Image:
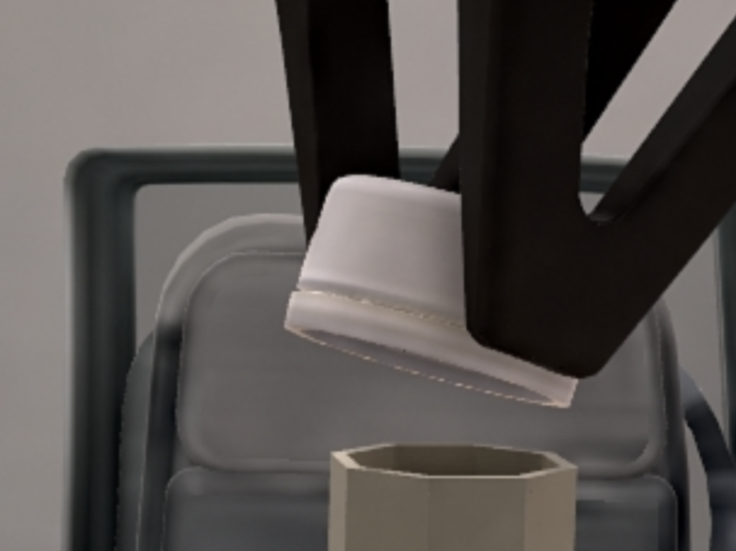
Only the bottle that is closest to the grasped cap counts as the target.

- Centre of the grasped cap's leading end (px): (427, 366)
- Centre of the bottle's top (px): (453, 459)
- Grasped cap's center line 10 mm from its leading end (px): (453, 271)
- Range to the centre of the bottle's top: 28.6 cm
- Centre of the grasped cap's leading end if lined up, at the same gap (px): (455, 386)
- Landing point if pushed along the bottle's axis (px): (425, 436)

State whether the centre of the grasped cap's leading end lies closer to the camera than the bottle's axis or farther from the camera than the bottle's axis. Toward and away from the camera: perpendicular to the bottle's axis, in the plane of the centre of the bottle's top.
Farther

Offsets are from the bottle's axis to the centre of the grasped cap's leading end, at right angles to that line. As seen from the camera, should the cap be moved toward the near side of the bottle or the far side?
near

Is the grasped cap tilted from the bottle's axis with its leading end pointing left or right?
Left

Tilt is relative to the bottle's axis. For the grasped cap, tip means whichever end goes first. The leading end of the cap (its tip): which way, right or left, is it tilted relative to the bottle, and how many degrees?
Left, 14°

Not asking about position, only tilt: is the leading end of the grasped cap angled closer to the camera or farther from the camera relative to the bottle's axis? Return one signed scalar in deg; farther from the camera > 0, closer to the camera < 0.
-11

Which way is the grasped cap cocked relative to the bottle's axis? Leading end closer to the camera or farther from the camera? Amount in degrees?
Closer, 11°
